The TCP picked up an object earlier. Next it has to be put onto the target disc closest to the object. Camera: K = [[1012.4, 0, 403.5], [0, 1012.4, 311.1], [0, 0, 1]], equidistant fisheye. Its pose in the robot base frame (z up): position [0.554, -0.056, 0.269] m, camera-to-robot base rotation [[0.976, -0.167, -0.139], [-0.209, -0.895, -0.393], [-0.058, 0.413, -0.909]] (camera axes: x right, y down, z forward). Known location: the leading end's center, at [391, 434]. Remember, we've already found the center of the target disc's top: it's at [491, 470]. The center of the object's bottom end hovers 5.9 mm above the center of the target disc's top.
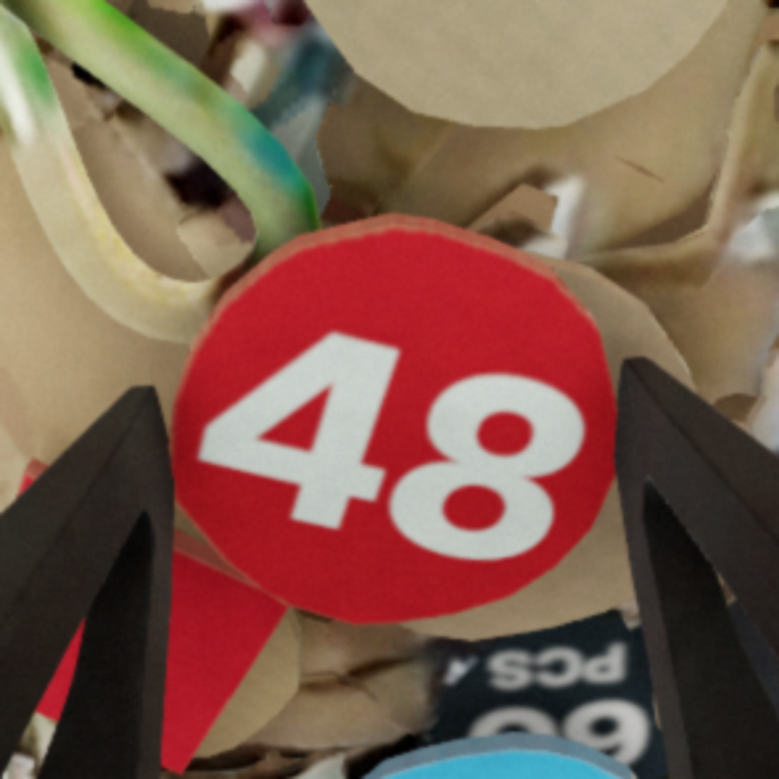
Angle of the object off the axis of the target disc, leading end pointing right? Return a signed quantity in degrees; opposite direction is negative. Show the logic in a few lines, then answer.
Leading end at [391, 434]
10 mm back along its center line: [394, 480]
If it were straight, that would be at [385, 479]
The difference has a component of 9.1 px right
At about 8.76 px/mm, that's 9.1 / 8.76 = 1.0 mm
Its tail end leans asin(1.0 / 10) = 6° that way, so its leading end points left
Final answer: -6
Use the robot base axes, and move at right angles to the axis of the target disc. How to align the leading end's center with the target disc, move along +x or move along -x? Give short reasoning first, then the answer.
Move right ≈ 12.8 mm, along [0.97, -0.23, 0.00]
Move farther from the camera ≈ 8.5 mm, along [-0.23, -0.97, 0.00]
x: 12.8 × 0.97 + 8.5 × -0.23 = 10.5 mm
Final answer: +x
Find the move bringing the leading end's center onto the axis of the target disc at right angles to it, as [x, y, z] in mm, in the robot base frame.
[10.5, -11.2, 0.0]
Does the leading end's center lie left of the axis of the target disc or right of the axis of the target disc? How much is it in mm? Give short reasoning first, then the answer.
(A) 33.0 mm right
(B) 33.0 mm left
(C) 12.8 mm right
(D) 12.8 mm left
Leading end at [391, 434], target disc at [491, 470]
Gap along the axis ≈ 5.9 mm
Pushed straight on, it lands at [395, 410]
Its miss has a component of 99.2 px left
Scale that way ≈ 7.73 px/mm
Offset = 99.2 / 7.73 = 12.8 mm
Final answer: D
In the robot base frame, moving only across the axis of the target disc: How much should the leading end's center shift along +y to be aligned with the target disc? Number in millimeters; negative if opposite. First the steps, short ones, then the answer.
Move right ≈ 12.8 mm, along [0.97, -0.23, 0.00]
Move farther from the camera ≈ 8.5 mm, along [-0.23, -0.97, 0.00]
y: 12.8 × -0.23 + 8.5 × -0.97 = -11.2 mm
Final answer: -11.2
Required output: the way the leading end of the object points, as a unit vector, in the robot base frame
[-0.10, 0.03, -0.99]
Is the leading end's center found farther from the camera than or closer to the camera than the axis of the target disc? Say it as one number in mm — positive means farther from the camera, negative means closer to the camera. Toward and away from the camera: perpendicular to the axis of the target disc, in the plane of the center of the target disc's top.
-8.5
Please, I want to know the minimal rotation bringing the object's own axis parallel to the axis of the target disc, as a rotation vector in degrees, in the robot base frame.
[-2, -6, 0]
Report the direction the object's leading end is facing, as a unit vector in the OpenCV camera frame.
[-0.05, -0.42, 0.91]
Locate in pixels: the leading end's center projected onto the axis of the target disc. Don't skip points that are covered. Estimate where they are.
[492, 495]
